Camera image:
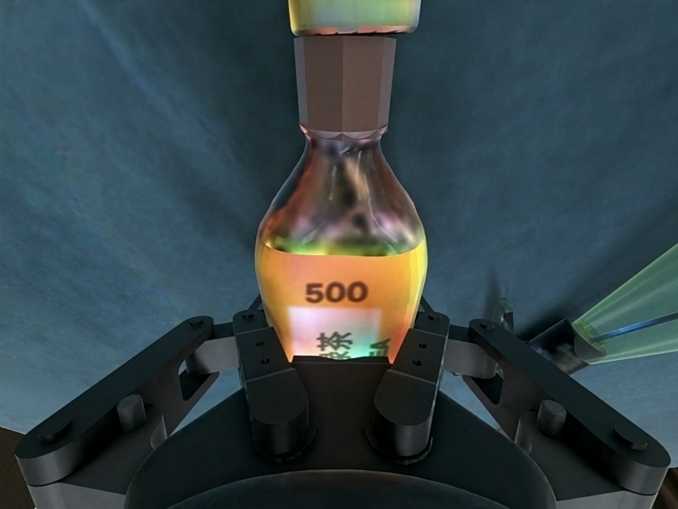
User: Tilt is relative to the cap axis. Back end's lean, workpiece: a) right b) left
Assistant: b

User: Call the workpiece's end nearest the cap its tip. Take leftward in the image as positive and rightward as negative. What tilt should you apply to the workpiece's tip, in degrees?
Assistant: 2°

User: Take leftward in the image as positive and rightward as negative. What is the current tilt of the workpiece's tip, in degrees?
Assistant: -2°

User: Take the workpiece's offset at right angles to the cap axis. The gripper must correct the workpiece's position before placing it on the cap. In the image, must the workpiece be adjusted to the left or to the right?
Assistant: To the right
